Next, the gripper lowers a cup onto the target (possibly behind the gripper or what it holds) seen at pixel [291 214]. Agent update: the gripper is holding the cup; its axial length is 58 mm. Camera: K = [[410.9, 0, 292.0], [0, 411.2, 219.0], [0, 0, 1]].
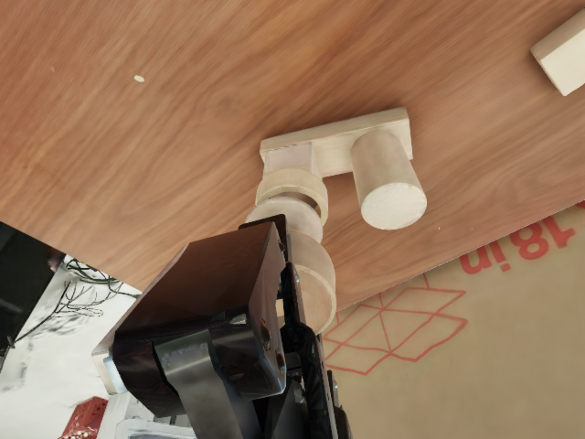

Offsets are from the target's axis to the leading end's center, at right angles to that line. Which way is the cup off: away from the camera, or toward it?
away
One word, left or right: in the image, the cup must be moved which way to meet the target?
right
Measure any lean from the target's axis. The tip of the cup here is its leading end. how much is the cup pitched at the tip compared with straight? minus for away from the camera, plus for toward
-12.9°
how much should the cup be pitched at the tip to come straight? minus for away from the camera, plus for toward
+12.9°
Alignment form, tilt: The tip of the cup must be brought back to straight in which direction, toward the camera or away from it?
The tip must be brought back 12.9° toward the camera.
